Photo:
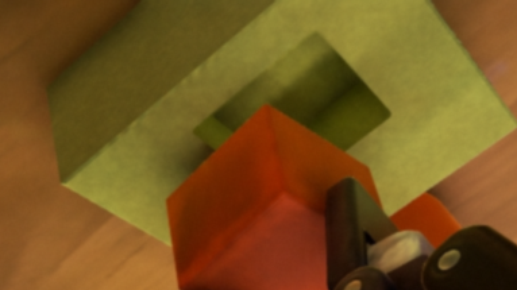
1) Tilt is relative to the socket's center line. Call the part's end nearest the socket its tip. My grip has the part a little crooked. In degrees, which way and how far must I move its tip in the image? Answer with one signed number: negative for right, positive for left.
6°
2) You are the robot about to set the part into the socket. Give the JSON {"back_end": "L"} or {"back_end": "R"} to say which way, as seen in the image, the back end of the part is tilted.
{"back_end": "L"}
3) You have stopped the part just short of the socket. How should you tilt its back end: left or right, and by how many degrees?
Right, 6°
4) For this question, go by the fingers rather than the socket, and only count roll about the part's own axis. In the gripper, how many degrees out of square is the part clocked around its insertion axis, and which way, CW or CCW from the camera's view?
10° CCW
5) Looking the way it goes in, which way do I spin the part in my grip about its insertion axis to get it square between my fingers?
Clockwise
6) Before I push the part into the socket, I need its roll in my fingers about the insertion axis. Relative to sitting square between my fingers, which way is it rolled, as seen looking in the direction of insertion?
Counterclockwise
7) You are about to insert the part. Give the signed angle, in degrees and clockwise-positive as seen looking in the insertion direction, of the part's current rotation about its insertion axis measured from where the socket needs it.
-10°
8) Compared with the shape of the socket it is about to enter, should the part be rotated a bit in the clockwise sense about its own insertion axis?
Yes
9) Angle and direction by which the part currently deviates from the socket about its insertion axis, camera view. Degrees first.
10° counterclockwise
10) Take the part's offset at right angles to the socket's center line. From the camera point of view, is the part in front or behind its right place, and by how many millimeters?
Behind, 5.6 mm
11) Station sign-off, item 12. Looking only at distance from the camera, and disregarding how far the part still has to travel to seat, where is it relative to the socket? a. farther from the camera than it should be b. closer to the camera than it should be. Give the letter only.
a
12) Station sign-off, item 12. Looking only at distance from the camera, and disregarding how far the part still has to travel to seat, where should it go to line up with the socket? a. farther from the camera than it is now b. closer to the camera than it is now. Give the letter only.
b
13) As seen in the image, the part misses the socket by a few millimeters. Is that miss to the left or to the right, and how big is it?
To the left, 11.9 mm
